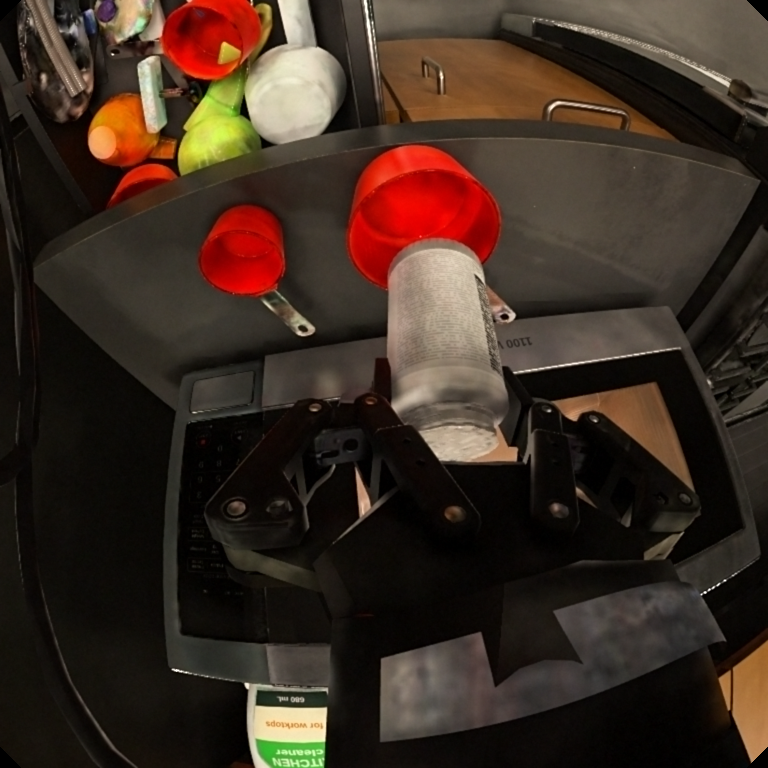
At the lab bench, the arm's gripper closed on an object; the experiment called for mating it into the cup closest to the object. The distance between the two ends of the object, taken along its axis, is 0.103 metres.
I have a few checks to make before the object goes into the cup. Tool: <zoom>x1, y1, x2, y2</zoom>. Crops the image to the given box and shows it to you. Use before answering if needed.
<zoom>240, 80, 660, 500</zoom>
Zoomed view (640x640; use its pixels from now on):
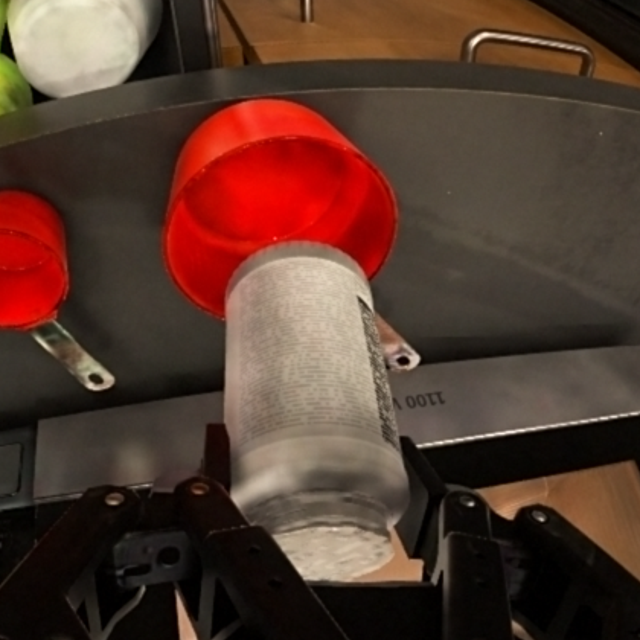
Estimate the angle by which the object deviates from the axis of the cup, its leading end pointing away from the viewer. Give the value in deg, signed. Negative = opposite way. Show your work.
Leading end at [297, 293]
50 mm back along its center line: [307, 400]
If it were straight, that would be at [328, 402]
The difference has a component of 6.0 px toward the viewer
At about 1.76 px/mm, that's 6.0 / 1.76 = 3.4 mm
Its rear end leans asin(3.4 / 50) = 4° that way, so its leading end points away from the viewer
So: +4
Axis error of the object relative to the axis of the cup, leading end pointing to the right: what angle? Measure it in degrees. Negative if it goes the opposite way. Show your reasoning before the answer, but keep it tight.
Leading end at [297, 293]
50 mm back along its center line: [307, 400]
If it were straight, that would be at [328, 402]
The difference has a component of 19.7 px to the left
At about 3.17 px/mm, that's 19.7 / 3.17 = 6.2 mm
Its rear end leans asin(6.2 / 50) = 7° that way, so its leading end points to the right
So: +7
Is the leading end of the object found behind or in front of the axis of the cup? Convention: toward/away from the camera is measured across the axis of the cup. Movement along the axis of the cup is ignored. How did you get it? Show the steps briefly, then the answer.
Leading end at [297, 293], cup at [283, 242]
Gap along the axis ≈ 21.0 mm
Pushed straight in, it lands at [286, 257]
Its miss has a component of 14.7 px away from the viewer
Scale that way ≈ 1.92 px/mm
Offset = 14.7 / 1.92 = 7.7 mm
So: Behind
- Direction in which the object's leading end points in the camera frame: [0.02, -0.86, 0.51]
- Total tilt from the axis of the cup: 8 degrees
